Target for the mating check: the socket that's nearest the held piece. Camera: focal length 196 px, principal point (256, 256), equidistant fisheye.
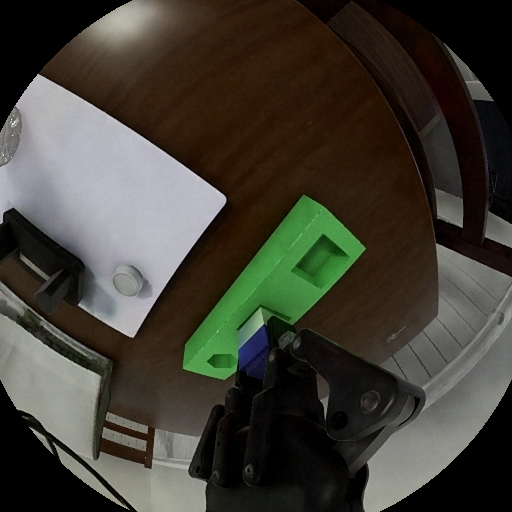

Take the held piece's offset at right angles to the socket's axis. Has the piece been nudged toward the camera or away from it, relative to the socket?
Toward it
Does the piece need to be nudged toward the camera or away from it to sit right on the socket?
Away from it
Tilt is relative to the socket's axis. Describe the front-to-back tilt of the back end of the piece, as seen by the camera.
Leaning toward the camera
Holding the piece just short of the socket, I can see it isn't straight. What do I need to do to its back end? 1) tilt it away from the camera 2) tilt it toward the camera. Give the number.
1
